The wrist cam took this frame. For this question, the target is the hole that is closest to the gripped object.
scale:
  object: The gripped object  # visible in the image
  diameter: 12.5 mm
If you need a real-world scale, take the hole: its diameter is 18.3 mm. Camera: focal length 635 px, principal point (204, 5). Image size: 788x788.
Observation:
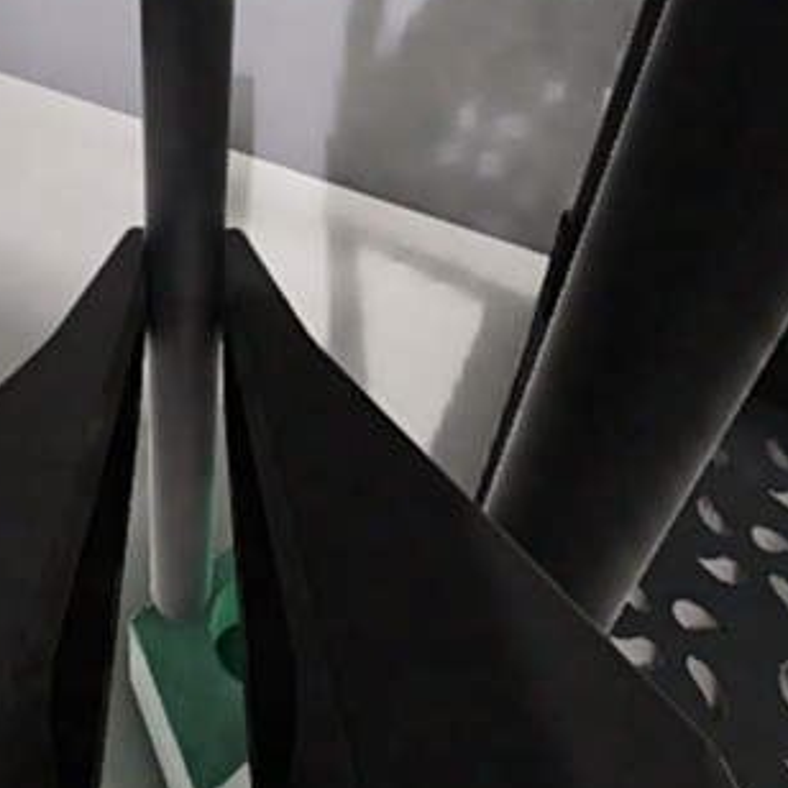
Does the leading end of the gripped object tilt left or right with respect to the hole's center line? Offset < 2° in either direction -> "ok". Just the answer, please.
ok
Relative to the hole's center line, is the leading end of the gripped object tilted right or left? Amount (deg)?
right, 1°
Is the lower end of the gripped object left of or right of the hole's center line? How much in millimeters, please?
left, 16.1 mm
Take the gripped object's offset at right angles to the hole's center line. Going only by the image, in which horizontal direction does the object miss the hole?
Leftward
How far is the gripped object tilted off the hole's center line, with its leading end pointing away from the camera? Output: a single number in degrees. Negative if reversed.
-1
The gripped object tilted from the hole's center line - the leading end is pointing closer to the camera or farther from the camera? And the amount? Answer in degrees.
closer, 1°
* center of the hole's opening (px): (253, 628)
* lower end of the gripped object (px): (181, 585)
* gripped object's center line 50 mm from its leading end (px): (182, 430)
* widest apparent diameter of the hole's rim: 111 px
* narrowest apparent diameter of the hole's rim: 83 px
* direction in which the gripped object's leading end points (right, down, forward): [-0.02, 0.92, 0.39]
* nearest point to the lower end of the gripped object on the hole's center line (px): (256, 599)
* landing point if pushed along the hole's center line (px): (180, 615)
